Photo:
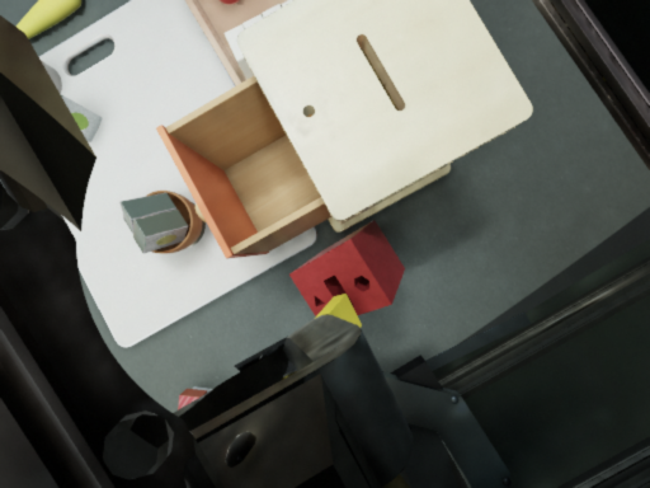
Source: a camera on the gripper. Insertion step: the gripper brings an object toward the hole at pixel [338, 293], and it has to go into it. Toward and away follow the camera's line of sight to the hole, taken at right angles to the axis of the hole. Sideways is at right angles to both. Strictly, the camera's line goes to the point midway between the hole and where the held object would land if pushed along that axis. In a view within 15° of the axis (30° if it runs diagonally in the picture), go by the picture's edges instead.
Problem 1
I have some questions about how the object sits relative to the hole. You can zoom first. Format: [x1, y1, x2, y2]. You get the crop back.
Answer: [290, 220, 420, 350]
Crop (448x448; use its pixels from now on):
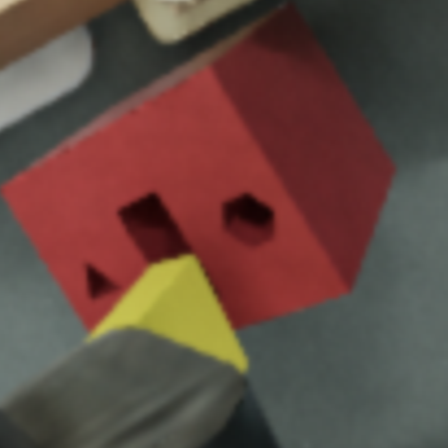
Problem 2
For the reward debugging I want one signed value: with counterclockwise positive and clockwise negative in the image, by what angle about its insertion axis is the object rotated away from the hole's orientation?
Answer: -6.8°
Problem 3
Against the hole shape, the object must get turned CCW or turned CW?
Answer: CCW
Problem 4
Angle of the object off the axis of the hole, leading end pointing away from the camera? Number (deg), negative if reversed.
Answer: -0.8
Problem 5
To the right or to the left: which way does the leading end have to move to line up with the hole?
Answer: left
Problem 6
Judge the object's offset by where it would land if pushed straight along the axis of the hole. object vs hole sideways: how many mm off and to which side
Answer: 12 mm, right
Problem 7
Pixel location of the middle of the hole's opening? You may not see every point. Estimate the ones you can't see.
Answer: [168, 254]
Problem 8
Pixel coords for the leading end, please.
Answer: [202, 311]
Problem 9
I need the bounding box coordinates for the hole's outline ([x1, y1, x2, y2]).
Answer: [114, 190, 223, 315]
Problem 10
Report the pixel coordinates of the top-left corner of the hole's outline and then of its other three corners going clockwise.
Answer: [114, 211], [155, 190], [223, 300], [179, 315]
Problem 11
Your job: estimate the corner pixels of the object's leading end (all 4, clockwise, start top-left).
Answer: [155, 260], [194, 250], [249, 363], [209, 368]
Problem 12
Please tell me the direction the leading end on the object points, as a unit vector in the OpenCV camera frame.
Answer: [0.48, -0.30, 0.82]
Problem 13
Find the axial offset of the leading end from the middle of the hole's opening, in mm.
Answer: 12
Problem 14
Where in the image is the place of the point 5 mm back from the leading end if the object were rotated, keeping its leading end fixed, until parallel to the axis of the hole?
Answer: [192, 325]
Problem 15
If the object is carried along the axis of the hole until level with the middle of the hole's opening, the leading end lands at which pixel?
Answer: [222, 279]
